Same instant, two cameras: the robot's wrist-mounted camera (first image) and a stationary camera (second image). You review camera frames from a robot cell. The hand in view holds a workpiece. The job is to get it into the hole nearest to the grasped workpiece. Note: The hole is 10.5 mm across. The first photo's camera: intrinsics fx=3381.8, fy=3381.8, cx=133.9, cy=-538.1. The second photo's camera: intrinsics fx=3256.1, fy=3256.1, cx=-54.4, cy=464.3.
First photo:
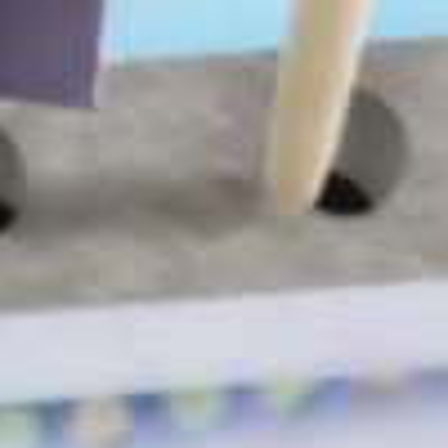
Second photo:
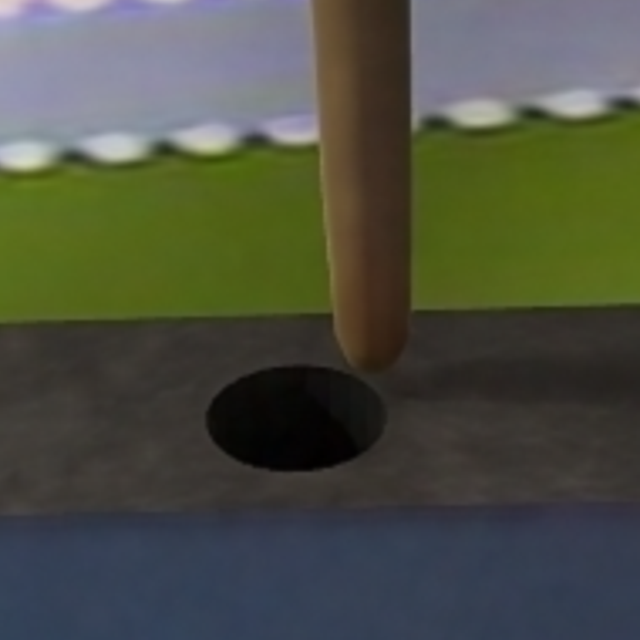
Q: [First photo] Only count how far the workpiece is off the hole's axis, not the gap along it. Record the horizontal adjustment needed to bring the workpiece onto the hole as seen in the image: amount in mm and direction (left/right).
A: 4.4 mm right
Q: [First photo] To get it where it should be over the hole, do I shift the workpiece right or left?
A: right
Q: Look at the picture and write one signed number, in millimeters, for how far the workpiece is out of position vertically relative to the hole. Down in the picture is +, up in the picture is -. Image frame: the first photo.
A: +3.7 mm
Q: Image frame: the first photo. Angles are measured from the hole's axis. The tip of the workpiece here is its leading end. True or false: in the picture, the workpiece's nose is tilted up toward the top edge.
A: False
